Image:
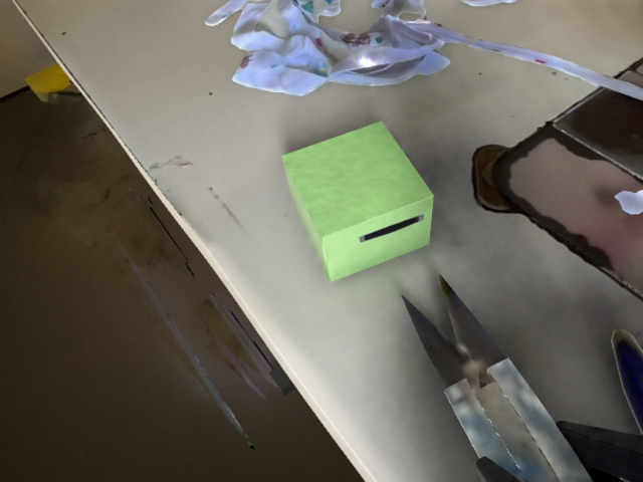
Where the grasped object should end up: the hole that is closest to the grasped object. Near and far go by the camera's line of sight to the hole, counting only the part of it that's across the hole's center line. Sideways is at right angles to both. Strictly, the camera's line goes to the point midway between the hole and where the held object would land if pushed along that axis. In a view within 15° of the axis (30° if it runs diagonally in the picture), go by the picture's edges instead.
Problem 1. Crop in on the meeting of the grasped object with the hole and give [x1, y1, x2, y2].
[240, 112, 610, 482]
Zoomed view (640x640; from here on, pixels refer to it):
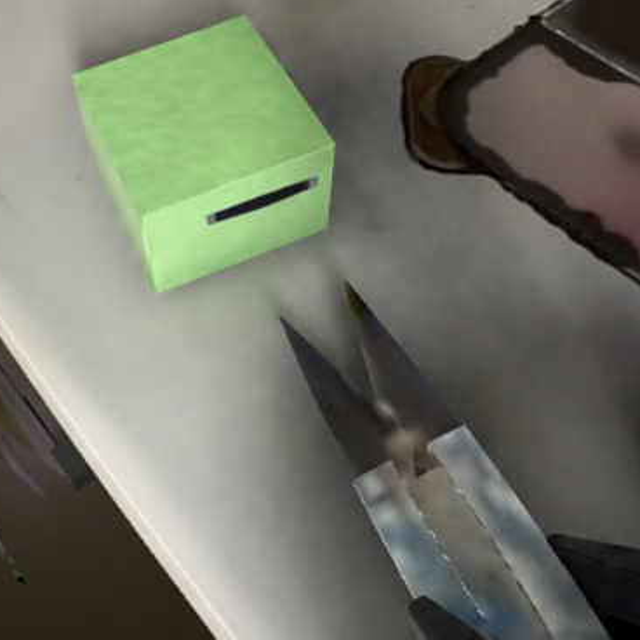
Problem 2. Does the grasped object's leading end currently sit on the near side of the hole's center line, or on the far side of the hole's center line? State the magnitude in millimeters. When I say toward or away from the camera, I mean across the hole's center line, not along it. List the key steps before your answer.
Leading end at (310, 296), hole at (262, 201)
Gap along the axis ≈ 24.5 mm
Pushed straight in, it lands at (262, 215)
Its miss has a component of 11.7 px to the far side
Scale that way ≈ 2.32 px/mm
Offset = 11.7 / 2.32 = 5.0 mm
Answer: far side, 5.0 mm
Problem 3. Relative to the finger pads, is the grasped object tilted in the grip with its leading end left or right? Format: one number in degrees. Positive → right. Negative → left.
1
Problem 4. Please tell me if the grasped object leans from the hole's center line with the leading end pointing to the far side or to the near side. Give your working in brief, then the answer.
If it were straight, the grasped object would be seen about 64° from end-on
It's seen about 61° from end-on
Its back end leans 64 - 61 = 3° to the near side, so its leading end points to the far side
Answer: far side
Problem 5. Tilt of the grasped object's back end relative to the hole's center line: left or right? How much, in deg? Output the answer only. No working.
right, 1 degree
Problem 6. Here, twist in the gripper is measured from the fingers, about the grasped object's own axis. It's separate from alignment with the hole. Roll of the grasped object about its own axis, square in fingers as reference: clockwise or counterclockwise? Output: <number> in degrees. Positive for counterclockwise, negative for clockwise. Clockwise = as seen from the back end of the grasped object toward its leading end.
13
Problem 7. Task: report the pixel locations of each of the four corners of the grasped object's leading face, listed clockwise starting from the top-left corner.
(276, 313), (344, 276), (345, 279), (277, 316)
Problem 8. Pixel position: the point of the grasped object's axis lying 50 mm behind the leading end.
(438, 500)
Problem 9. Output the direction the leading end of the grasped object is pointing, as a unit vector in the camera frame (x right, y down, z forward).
[-0.35, -0.70, 0.62]
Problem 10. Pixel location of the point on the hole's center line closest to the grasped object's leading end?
(311, 283)
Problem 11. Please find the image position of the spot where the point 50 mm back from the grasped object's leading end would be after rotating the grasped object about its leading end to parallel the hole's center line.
(434, 505)
